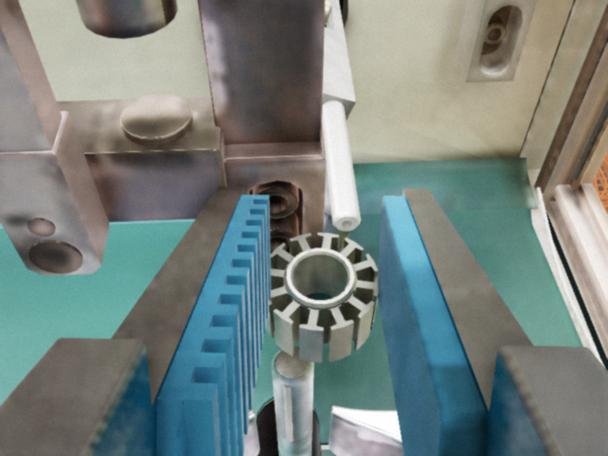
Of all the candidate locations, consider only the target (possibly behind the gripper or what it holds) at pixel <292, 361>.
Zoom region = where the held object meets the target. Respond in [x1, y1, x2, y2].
[200, 230, 390, 420]
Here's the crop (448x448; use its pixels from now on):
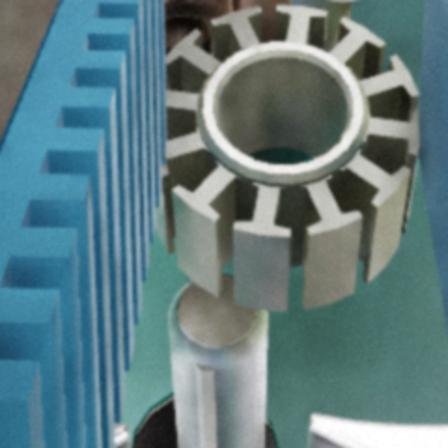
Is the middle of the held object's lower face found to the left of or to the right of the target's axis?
right
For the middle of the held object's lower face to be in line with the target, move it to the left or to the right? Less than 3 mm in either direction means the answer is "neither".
left
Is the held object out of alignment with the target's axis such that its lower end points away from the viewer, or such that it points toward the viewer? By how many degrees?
1 degree away
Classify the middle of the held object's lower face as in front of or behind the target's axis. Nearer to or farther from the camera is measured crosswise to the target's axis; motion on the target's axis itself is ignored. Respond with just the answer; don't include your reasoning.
behind
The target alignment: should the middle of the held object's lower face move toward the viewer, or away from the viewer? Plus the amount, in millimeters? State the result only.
2.1 mm toward
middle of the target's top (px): (218, 309)
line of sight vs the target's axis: 28 degrees
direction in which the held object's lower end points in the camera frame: [0.00, 0.63, 0.78]
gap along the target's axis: 11.4 mm
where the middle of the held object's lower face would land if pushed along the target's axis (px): (277, 284)
